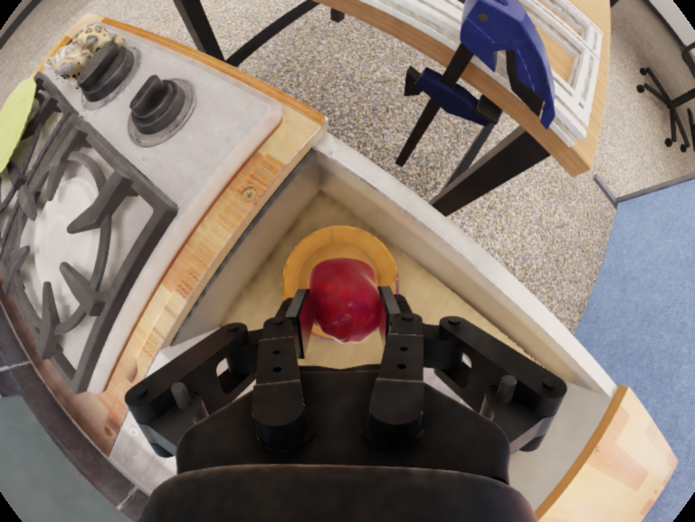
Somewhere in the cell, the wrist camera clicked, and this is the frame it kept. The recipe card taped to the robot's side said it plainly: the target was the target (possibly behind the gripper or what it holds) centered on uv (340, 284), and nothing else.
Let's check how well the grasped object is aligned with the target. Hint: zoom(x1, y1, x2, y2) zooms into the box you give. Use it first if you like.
zoom(220, 180, 420, 380)
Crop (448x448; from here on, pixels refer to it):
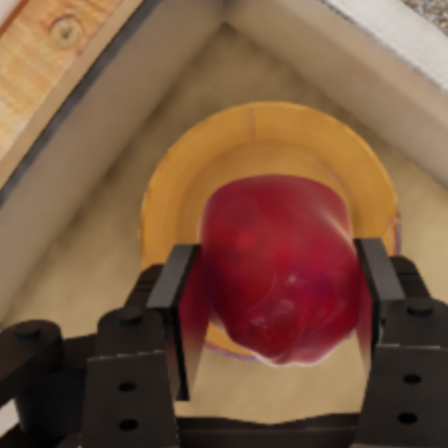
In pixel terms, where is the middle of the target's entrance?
(270, 233)
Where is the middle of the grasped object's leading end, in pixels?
(272, 237)
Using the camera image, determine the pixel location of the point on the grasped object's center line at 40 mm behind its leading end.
(296, 336)
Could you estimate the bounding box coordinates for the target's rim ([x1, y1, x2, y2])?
[145, 108, 394, 356]
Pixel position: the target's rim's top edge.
(271, 106)
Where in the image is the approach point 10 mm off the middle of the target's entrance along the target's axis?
(272, 233)
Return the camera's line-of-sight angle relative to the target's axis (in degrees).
2°
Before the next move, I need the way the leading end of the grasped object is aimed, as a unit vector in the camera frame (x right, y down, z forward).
[-0.15, -0.46, 0.88]
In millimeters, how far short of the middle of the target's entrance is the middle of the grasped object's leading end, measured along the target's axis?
Unclear when looking along the axis: roughly 19 to 39 mm. A look from the side would help.
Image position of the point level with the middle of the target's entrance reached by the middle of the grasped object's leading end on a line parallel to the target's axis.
(269, 237)
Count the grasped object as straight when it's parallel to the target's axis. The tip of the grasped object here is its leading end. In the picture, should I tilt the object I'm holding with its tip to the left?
No
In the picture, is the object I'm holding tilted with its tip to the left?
Yes
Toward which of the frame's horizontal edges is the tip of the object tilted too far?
Toward the top edge
